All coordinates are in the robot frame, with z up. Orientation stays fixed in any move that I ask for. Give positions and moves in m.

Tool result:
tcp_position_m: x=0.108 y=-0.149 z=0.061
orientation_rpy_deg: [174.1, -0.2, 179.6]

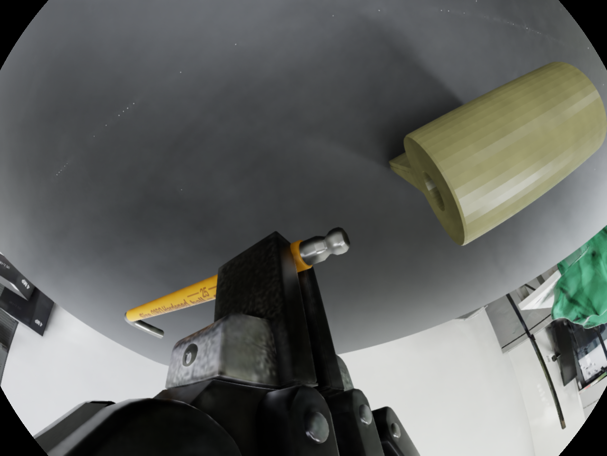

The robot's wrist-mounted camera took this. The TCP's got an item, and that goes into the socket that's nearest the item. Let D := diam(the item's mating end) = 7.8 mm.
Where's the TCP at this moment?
x=0.108 y=-0.149 z=0.061
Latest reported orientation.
[174.1, -0.2, 179.6]
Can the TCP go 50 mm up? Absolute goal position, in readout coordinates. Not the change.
x=0.108 y=-0.149 z=0.111
